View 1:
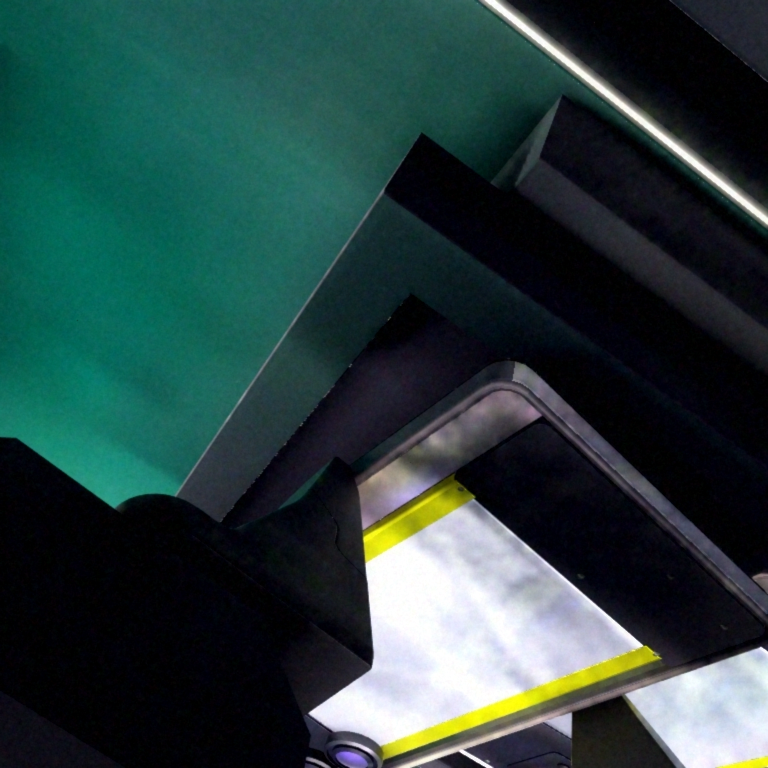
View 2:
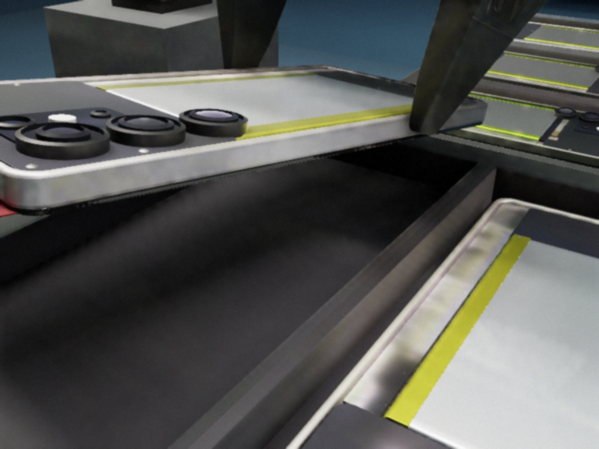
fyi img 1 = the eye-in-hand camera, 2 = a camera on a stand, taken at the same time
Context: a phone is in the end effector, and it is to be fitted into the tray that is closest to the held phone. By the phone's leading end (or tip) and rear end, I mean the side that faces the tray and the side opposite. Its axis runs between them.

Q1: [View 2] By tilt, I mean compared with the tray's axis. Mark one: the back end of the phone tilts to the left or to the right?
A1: right

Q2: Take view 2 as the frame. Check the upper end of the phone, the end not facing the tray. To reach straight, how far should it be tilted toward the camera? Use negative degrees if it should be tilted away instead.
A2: 6°

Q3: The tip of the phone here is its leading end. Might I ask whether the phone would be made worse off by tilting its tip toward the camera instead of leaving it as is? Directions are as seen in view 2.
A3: Yes

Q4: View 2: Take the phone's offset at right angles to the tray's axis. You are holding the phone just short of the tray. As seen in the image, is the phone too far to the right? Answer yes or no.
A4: Yes

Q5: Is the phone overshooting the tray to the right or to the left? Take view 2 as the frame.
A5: right

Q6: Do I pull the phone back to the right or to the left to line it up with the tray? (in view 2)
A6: left

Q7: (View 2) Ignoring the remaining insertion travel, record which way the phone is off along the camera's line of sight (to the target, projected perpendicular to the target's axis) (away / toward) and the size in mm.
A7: Away, 13.6 mm

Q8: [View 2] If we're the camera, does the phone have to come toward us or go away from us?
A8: toward us
